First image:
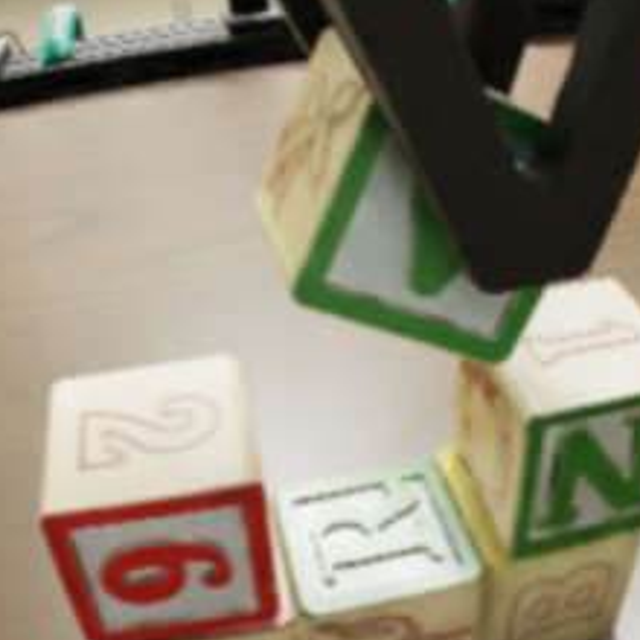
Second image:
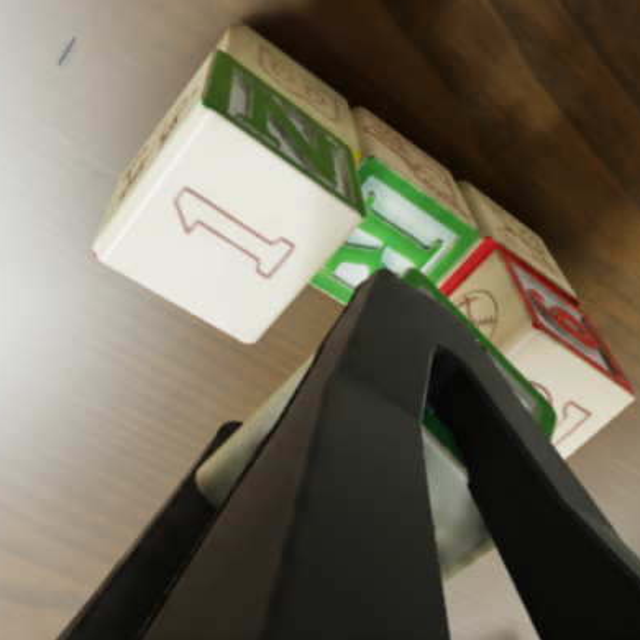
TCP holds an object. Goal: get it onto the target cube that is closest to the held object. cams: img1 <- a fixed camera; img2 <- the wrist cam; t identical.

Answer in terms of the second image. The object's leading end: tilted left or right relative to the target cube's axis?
right

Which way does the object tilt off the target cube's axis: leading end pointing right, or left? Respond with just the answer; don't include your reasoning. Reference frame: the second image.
right

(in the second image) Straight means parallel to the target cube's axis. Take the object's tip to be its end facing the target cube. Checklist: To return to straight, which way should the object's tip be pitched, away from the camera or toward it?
The tip should be pitched 20° toward the camera.

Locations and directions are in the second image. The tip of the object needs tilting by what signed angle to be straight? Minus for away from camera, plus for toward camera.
+20°

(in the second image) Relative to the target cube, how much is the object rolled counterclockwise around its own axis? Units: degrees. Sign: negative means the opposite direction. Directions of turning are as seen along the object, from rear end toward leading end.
-2

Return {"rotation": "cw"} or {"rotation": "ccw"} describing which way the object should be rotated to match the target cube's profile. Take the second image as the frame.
{"rotation": "ccw"}
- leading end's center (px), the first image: [368, 288]
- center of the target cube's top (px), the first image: [373, 529]
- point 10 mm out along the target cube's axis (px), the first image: [372, 487]
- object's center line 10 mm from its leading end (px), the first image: [399, 219]
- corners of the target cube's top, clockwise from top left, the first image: [267, 485], [431, 452], [490, 576], [301, 620]
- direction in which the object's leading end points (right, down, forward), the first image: [-0.35, 0.86, 0.37]
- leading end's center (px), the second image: [418, 397]
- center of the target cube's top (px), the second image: [382, 250]
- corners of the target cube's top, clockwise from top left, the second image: [370, 151], [485, 234], [392, 335], [276, 267]
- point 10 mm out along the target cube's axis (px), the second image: [388, 275]
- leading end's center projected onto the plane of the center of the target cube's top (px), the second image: [382, 248]
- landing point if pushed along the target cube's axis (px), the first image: [375, 531]
